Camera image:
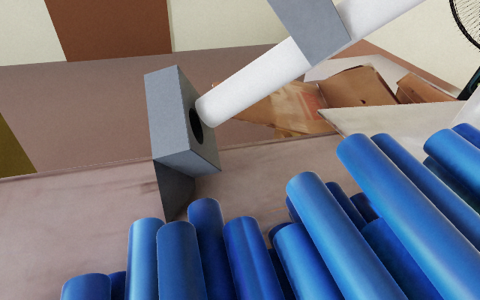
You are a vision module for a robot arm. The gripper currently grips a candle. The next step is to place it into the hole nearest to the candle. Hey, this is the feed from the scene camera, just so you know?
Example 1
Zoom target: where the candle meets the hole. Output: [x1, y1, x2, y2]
[130, 20, 300, 190]
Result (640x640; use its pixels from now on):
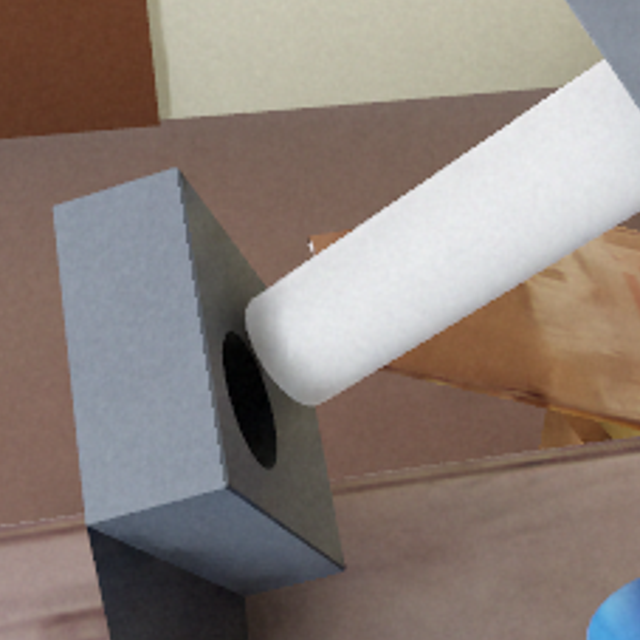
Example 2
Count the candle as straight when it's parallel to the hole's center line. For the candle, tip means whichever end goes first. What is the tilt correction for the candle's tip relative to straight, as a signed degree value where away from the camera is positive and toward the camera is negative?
-14°
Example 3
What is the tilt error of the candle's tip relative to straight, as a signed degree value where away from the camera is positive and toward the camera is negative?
+14°
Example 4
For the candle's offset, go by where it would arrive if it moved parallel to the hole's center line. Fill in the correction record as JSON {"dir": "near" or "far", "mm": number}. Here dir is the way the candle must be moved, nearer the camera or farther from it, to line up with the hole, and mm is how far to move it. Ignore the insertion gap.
{"dir": "near", "mm": 9}
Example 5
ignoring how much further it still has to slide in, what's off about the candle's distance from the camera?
it's too far
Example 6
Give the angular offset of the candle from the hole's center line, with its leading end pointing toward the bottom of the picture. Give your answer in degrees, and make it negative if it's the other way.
14
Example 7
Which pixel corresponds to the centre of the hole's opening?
[251, 400]
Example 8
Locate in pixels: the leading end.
[284, 353]
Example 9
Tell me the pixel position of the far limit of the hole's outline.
[268, 394]
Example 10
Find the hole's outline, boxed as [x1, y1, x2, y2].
[222, 331, 277, 468]
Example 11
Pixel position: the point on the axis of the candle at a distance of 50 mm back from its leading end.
[506, 211]
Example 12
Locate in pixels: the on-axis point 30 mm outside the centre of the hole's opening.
[406, 356]
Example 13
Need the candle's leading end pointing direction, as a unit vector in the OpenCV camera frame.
[-0.81, 0.43, 0.39]
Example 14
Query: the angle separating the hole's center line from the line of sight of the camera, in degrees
75 deg
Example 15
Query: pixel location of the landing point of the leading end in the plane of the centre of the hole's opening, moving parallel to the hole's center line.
[252, 362]
